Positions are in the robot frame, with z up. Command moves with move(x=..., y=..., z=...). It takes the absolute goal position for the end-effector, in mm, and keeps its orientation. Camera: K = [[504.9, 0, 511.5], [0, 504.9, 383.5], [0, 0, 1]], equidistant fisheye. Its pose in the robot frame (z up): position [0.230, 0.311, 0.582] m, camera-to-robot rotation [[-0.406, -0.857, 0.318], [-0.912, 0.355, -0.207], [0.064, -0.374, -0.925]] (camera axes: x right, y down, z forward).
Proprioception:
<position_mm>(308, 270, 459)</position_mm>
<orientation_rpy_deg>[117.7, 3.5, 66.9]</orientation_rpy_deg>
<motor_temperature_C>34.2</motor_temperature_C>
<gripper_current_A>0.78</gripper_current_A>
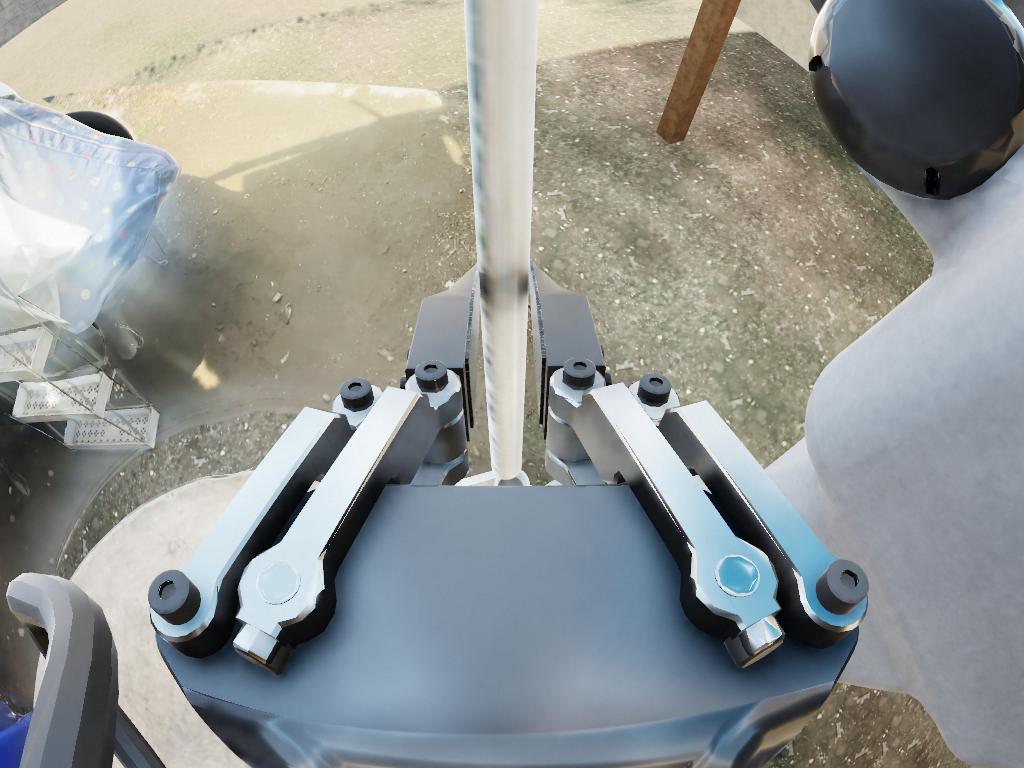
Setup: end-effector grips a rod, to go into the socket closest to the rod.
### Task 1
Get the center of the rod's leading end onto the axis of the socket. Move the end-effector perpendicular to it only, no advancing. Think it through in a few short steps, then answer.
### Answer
Now at (308, 270, 459)
Move by (-6, -2, 0)
x: 308 - 6 = 302
y: 270 - 2 = 268
z: 459 + 0 = 459
=> move(x=302, y=268, z=459)
